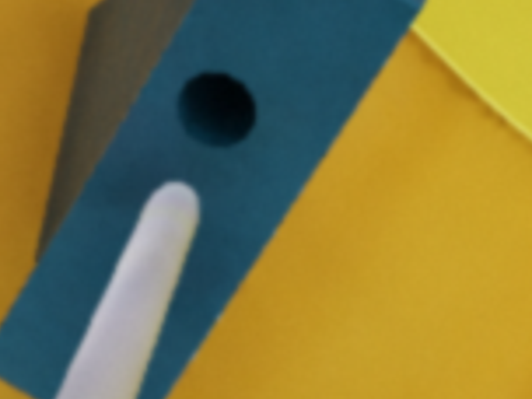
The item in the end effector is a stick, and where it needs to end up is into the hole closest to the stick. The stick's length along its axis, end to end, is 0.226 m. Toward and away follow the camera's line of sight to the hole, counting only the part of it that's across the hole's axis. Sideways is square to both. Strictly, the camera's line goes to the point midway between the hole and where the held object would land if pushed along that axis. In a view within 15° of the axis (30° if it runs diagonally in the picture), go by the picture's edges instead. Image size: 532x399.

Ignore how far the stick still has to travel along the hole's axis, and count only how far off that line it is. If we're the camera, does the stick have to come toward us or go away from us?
toward us

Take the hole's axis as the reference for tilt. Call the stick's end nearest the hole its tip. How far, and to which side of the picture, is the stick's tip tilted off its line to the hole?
3° to the left

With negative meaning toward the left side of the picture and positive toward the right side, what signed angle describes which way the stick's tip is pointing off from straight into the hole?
-3°

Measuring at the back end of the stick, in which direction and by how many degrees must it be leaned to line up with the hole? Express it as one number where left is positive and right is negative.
+3°
